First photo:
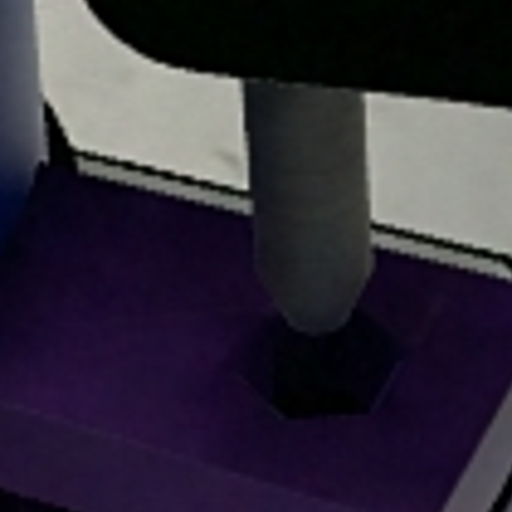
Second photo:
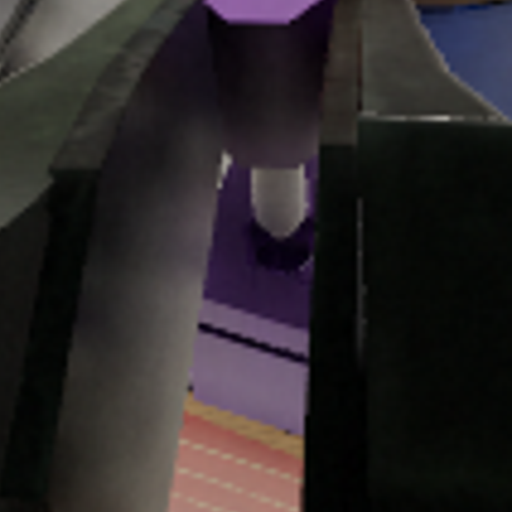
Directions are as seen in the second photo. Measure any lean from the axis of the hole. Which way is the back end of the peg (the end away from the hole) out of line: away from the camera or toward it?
Away from the camera
